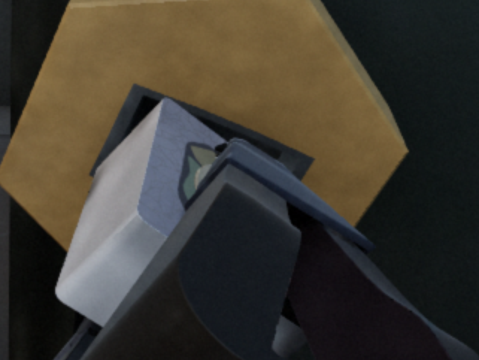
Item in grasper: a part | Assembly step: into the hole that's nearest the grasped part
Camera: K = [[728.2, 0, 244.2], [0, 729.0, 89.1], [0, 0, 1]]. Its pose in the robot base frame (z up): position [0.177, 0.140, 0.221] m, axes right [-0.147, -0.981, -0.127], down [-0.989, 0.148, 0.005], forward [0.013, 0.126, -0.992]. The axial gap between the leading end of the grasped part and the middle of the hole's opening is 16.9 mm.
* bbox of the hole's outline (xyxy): [102, 93, 301, 233]
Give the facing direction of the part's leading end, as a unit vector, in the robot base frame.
[0.47, 0.03, -0.88]
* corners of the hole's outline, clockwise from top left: [144, 93], [301, 158], [253, 233], [102, 175]
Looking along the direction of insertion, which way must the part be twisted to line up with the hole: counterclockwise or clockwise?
counterclockwise
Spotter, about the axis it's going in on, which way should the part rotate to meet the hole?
Counterclockwise
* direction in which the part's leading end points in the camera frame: [0.02, -0.47, 0.88]
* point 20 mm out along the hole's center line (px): [200, 222]
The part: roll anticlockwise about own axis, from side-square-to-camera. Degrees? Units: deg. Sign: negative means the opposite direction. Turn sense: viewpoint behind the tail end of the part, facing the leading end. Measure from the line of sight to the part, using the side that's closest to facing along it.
-35
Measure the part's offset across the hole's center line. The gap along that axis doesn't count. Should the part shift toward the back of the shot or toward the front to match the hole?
Toward the back
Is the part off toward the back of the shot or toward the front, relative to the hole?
Toward the front
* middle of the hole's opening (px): [202, 167]
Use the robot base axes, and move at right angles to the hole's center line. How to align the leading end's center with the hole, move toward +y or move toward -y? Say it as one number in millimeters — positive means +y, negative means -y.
2.1
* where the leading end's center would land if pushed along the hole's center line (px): [204, 138]
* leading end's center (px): [203, 182]
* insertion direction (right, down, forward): [-0.04, -0.46, 0.88]
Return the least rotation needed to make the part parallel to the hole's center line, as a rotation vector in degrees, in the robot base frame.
[3, -1, 1]
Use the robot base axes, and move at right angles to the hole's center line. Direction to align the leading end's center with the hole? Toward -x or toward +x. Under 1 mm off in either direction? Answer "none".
-x
